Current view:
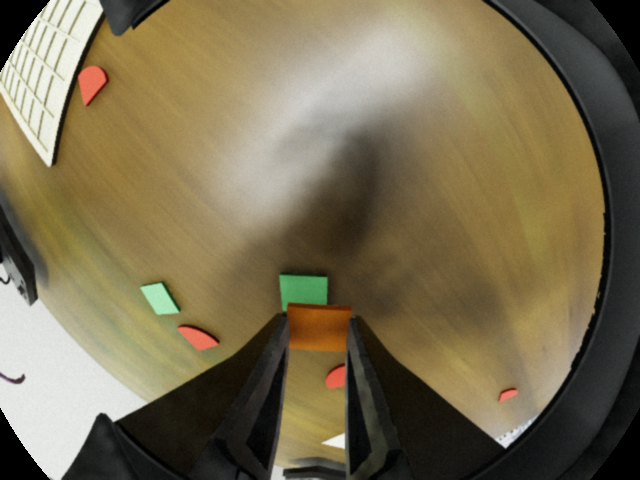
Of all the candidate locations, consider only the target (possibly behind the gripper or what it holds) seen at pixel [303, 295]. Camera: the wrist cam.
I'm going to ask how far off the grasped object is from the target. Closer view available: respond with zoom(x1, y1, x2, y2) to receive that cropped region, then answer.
zoom(230, 220, 400, 390)
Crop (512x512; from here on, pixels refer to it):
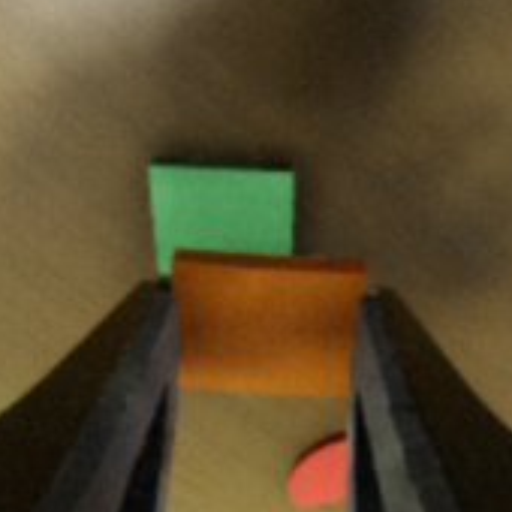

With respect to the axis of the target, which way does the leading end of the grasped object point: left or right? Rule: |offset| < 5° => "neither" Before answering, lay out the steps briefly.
Leading end at (267, 320)
10 mm back along its center line: (262, 375)
If it were straight, that would be at (261, 374)
The difference has a component of 0.7 px right
At about 7.88 px/mm, that's 0.7 / 7.88 = 0.1 mm
Its tail end leans asin(0.1 / 10) = 1° that way, so its leading end points left
=> neither

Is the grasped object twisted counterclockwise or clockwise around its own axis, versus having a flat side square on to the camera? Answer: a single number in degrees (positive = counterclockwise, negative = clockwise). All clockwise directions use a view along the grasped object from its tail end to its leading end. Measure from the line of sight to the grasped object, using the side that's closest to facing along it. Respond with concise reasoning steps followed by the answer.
Across its leading end, its midline runs from (177, 313) to (357, 324)
Square to the camera, that would run from (177, 311) to (356, 326)
So it's rolled about 2° counterclockwise
=> 2

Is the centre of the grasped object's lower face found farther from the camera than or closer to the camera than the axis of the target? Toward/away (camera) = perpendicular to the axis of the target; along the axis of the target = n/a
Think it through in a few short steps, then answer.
Leading end at (267, 320), target at (221, 227)
Gap along the axis ≈ 30.4 mm
Pushed straight on, it lands at (279, 194)
Its miss has a component of 41.4 px closer to the camera
Scale that way ≈ 4.59 px/mm
Offset = 41.4 / 4.59 = 9.0 mm
=> Closer

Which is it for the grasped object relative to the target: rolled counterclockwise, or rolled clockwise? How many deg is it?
1° clockwise

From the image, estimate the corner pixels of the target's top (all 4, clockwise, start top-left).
(147, 164), (294, 172), (290, 283), (157, 274)

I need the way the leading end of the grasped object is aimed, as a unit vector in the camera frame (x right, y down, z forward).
[0.06, -0.44, 0.90]

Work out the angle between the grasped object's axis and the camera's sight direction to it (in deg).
46
